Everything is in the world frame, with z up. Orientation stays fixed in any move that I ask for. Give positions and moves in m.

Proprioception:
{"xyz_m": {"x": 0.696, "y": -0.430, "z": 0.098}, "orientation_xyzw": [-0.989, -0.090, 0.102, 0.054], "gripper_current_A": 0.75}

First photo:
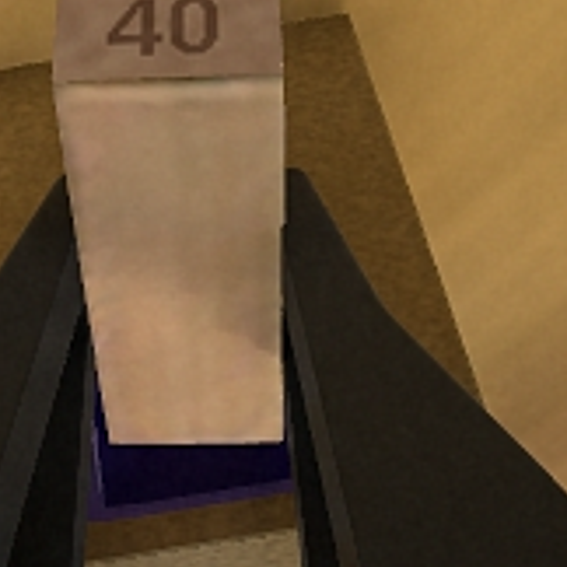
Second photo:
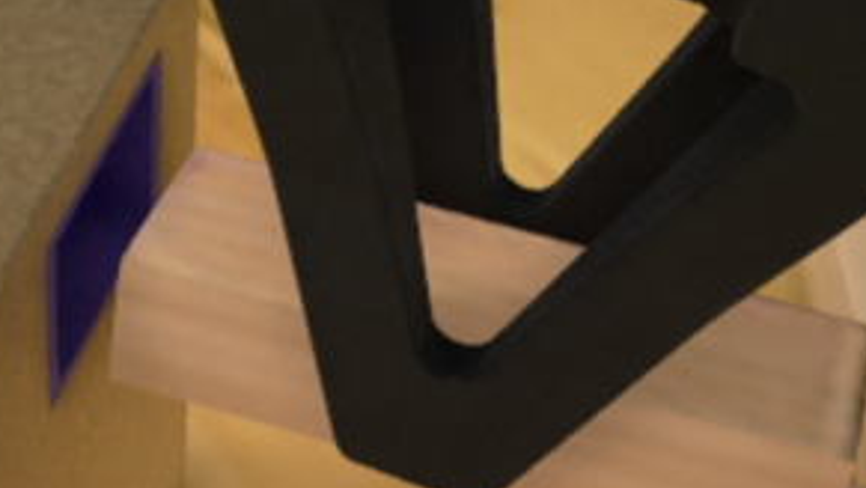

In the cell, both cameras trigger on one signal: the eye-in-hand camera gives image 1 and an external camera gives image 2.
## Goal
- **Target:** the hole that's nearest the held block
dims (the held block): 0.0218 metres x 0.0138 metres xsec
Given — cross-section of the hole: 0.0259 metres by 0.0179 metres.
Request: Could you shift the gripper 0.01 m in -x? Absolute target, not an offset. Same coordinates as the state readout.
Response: {"x": 0.686, "y": -0.430, "z": 0.098}
